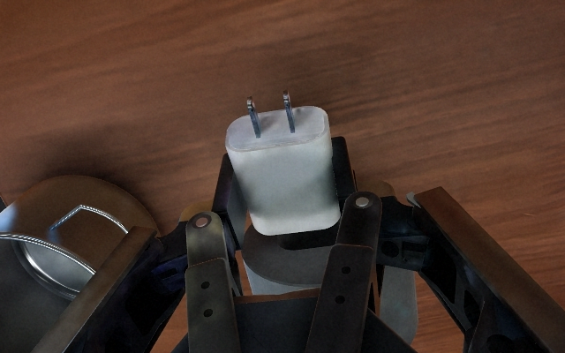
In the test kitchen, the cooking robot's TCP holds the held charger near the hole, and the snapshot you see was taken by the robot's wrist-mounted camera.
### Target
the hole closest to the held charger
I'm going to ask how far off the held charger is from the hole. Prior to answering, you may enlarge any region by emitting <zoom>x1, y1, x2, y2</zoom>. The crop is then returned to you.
<zoom>130, 0, 460, 330</zoom>
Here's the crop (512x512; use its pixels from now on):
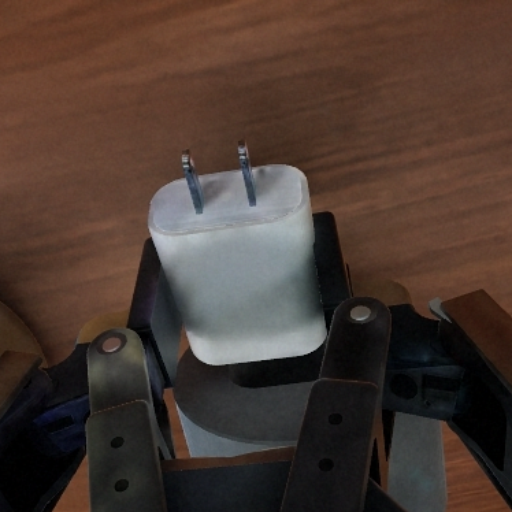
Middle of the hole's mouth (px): (299, 355)
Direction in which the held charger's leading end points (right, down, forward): [0.18, 0.72, 0.67]
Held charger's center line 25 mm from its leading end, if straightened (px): (242, 250)
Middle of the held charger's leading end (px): (258, 329)
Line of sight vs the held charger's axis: 43°

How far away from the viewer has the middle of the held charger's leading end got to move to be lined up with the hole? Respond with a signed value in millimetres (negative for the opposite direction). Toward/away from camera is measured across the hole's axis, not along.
0.7
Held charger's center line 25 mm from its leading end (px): (243, 265)
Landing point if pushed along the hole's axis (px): (266, 363)

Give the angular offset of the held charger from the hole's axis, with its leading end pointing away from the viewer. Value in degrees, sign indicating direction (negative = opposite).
17
